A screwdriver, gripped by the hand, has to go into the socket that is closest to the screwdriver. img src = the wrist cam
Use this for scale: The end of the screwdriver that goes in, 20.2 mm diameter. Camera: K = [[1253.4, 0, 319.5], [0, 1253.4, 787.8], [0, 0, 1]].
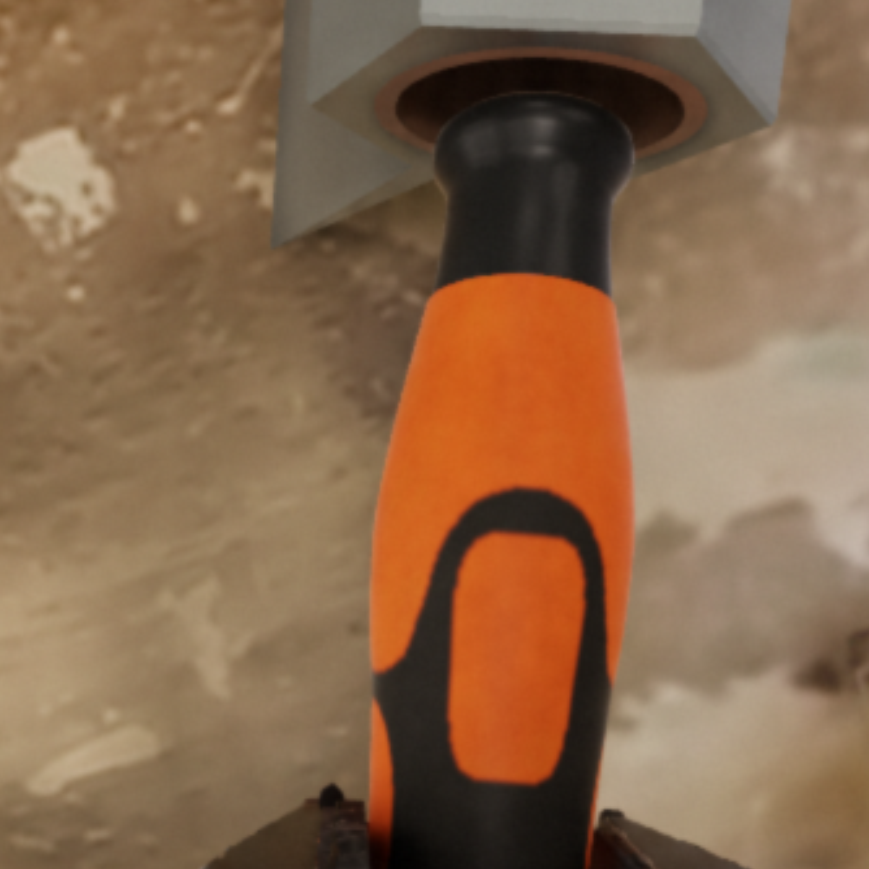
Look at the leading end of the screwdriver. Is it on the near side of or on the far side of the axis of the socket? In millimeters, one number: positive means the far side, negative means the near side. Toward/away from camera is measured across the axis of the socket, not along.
-1
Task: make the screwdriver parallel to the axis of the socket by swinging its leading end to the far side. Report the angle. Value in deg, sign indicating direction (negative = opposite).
-9.2
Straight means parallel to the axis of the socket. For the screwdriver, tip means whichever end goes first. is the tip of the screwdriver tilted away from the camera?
yes
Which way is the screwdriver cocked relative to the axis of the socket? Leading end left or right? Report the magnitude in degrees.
0.8° left
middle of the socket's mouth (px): (537, 115)
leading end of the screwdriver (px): (534, 130)
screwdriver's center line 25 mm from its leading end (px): (509, 447)
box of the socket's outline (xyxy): [395, 57, 684, 162]
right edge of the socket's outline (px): (683, 119)
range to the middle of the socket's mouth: 11.4 cm
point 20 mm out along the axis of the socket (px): (513, 377)
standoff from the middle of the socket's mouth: 1 mm
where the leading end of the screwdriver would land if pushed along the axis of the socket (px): (536, 112)
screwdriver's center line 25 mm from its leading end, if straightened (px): (504, 456)
